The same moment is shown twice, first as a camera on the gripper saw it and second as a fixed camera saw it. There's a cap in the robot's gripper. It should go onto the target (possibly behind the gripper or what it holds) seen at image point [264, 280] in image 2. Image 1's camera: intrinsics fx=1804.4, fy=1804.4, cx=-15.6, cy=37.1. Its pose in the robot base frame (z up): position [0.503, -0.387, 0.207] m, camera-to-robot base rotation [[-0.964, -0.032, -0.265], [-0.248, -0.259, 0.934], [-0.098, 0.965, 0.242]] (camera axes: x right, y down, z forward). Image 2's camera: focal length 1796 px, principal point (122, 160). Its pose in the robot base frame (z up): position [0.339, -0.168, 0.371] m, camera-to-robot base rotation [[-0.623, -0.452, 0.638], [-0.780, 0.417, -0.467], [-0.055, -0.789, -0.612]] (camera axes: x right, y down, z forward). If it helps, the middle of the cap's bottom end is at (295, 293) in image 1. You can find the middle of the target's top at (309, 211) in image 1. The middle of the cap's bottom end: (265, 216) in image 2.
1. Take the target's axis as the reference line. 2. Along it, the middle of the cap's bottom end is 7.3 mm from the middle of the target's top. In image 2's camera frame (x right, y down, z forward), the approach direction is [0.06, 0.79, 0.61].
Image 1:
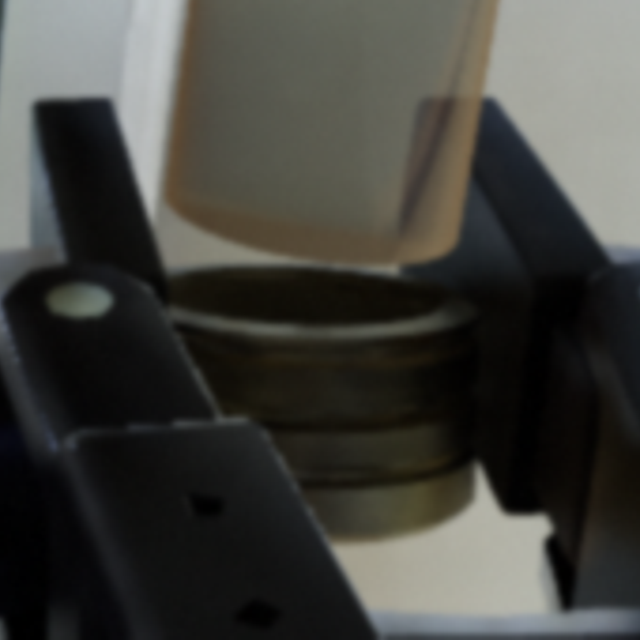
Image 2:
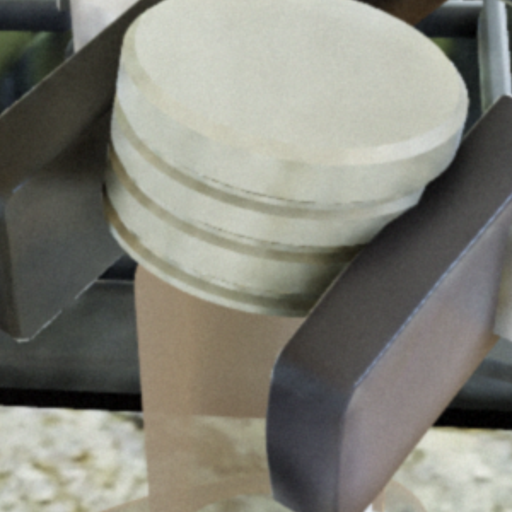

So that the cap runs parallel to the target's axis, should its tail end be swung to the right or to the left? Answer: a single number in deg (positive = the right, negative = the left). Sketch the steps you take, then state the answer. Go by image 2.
Leading end at (265, 216)
10 mm back along its center line: (283, 125)
If it were straight, that would be at (264, 131)
The difference has a component of 19.1 px to the right
At about 11.15 px/mm, that's 19.1 / 11.15 = 1.7 mm
Its tail end leans asin(1.7 / 10) = 10° that way, so its leading end points to the left
Answer: -10

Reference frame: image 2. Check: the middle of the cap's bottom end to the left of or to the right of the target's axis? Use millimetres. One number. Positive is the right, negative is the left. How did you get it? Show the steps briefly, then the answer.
Leading end at (265, 216), target at (264, 280)
Gap along the axis ≈ 7.3 mm
Pushed straight on, it lands at (265, 275)
Its miss has a component of 1.7 px to the right
Scale that way ≈ 10.5 px/mm
Offset = 1.7 / 10.5 = 0.2 mm
Answer: 0.2

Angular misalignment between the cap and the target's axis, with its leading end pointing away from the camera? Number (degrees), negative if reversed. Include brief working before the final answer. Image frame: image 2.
Leading end at (265, 216)
10 mm back along its center line: (283, 125)
If it were straight, that would be at (264, 131)
The difference has a component of 6.7 px further from the camera
At about 6.68 px/mm, that's 6.7 / 6.68 = 1.0 mm
Its tail end leans asin(1.0 / 10) = 6° that way, so its leading end points nearer to the camera
Answer: -6

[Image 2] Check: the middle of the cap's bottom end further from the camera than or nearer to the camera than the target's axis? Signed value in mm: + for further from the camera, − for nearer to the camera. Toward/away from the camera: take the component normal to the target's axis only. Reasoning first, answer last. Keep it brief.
Image 2: leading end at (265, 216), target at (264, 280)
Image 1: leading end at (295, 293), target at (309, 211)
Let g be the gap along the axis, d the offset away from image 2's camera, and s the offset to the right in image 2
s ≈ 0.2 mm
In image 2 it looks 5.9 mm out along the axis: 0.75 g + 0.67 d = 5.9
In image 1 it looks 7.2 mm out along the axis: 0.95 g + 0.29 d + 0.11 s = 7.2
Solving: g = 7.4 mm, d = 0.5 mm
Answer: 0.5
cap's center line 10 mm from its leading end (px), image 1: (293, 408)
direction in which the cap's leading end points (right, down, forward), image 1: [0.01, -1.00, -0.07]
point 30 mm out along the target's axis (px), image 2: (261, 16)
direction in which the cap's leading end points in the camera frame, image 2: [-0.12, 0.84, 0.53]
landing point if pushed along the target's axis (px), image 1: (307, 213)

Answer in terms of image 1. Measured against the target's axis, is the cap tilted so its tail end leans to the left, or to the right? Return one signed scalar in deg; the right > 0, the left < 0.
7
